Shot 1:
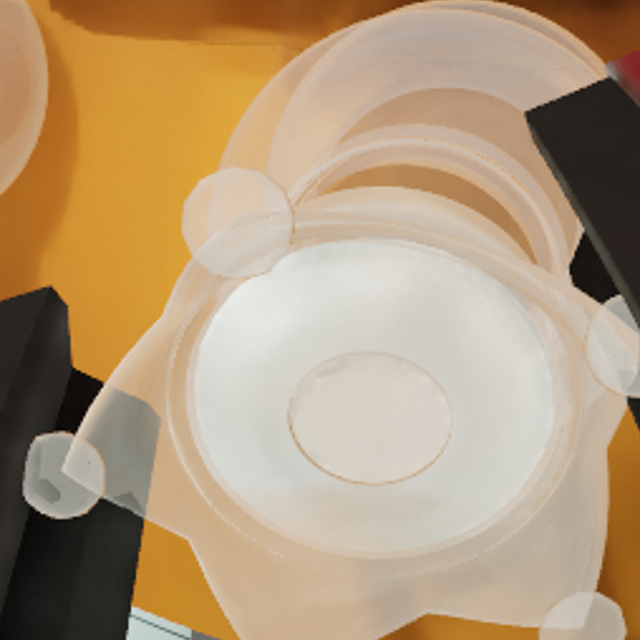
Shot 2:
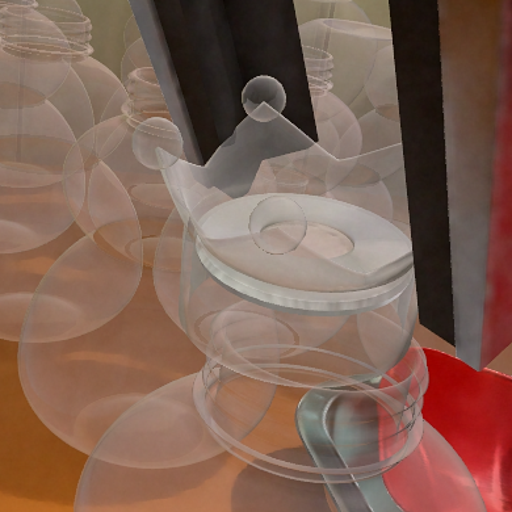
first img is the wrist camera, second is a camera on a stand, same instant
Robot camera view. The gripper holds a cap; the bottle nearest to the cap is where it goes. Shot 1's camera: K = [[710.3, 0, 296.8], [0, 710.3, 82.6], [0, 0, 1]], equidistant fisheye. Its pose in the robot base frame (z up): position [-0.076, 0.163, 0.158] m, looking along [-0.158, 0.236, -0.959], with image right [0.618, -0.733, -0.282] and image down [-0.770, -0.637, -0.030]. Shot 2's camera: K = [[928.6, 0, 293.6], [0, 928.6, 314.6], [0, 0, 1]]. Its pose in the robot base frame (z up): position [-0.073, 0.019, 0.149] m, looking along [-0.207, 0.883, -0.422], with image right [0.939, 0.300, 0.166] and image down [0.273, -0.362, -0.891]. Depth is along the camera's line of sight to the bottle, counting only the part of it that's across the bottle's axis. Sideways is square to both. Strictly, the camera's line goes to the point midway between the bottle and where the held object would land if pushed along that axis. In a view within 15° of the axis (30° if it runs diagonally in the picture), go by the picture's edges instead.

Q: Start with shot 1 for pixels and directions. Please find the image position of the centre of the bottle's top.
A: (397, 308)
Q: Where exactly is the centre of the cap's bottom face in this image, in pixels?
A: (381, 356)
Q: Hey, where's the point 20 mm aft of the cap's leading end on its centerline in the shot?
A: (364, 454)
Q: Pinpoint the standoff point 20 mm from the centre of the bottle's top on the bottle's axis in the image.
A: (362, 370)
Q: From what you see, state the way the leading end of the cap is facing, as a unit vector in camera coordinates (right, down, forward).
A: [0.18, -0.06, 0.98]
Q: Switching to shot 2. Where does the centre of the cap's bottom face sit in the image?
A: (295, 316)
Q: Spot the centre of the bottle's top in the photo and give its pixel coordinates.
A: (319, 338)
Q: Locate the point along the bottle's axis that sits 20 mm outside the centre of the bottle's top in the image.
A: (342, 227)
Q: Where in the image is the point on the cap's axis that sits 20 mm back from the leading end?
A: (311, 208)
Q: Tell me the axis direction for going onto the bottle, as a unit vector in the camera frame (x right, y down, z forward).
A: [-0.17, 0.89, 0.42]
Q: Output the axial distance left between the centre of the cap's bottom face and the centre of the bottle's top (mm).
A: 3.6
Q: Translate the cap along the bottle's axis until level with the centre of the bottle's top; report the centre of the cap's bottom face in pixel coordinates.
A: (292, 336)
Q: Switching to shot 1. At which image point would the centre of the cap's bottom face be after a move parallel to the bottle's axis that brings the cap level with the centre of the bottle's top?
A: (386, 345)
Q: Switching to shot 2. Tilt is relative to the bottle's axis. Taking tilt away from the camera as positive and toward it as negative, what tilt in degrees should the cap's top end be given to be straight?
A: +8°
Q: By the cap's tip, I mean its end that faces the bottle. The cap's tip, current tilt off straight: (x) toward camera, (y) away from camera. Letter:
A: y
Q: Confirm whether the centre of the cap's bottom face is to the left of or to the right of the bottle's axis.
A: left
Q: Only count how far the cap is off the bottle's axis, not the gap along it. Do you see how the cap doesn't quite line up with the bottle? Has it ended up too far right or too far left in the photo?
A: It's ended up too far left.
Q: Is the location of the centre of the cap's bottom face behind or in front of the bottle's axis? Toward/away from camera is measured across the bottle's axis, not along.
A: in front
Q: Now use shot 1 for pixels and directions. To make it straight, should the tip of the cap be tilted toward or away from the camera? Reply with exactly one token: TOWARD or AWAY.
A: AWAY
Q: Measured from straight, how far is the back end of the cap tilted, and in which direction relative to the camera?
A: 2°, away from the camera
